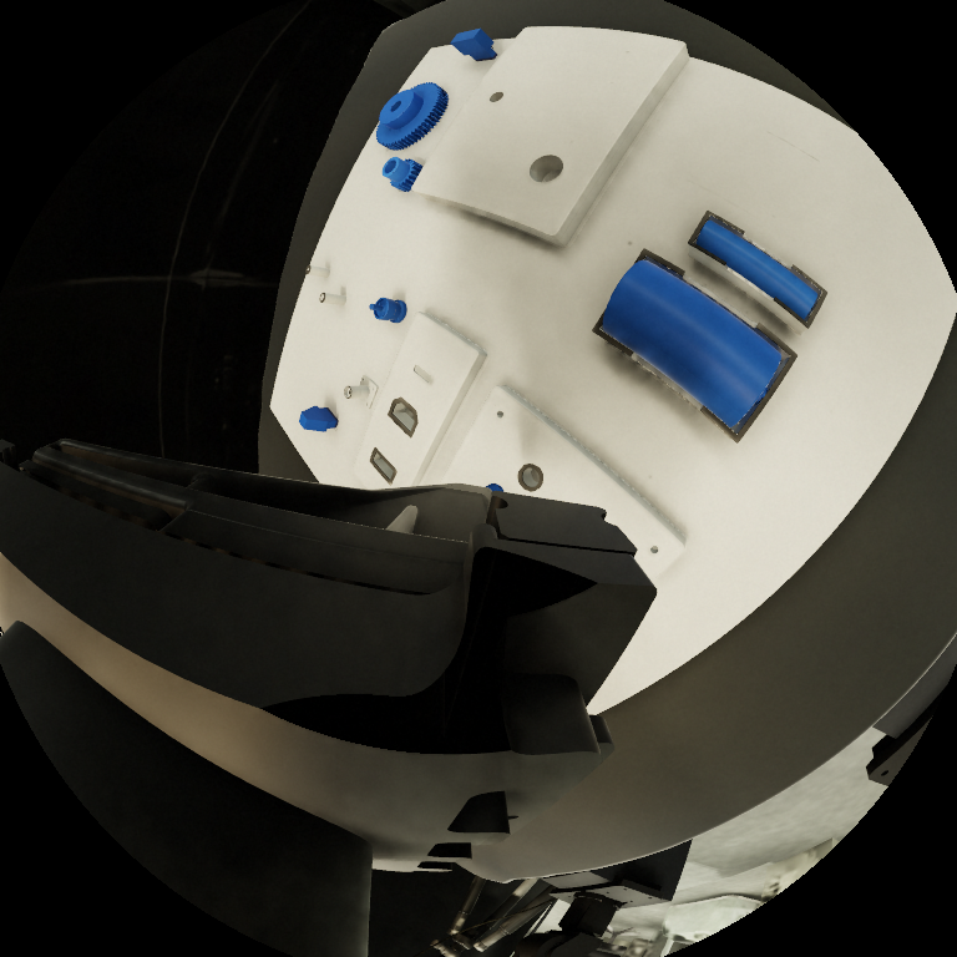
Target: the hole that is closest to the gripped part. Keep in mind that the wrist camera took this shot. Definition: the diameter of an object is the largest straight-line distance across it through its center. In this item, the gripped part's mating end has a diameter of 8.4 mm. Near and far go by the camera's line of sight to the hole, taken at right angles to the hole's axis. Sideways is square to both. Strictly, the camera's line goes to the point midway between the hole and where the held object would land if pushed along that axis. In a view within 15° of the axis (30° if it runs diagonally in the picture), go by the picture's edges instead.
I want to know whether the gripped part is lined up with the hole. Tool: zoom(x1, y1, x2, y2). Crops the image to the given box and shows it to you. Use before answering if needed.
zoom(450, 400, 580, 530)
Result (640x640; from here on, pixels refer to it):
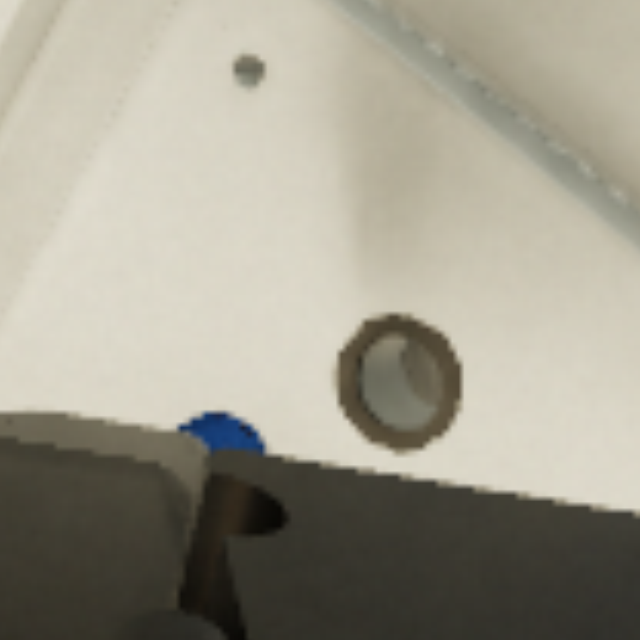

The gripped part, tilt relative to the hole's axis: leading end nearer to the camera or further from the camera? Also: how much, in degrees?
Unclear from this view: somewhere between 11° nearer and 22° further. I'd look again from closer, or from another side.

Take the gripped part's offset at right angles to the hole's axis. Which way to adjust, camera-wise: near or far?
Near.

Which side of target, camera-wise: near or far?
Far.

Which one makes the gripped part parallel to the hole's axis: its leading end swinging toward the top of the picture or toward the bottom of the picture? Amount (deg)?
Hard to tell from this view: probably between 0° and 33° down. I'd look again from closer, or from another side.

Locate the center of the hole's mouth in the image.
(398, 383)

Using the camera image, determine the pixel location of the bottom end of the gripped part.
(221, 461)

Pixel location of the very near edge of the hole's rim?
(438, 366)

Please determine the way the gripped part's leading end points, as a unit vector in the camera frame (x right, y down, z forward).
[0.42, -0.24, 0.88]

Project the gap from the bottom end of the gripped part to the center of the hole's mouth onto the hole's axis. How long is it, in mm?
26.4 mm

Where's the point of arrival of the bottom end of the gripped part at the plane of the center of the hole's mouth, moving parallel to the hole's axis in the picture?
(373, 397)
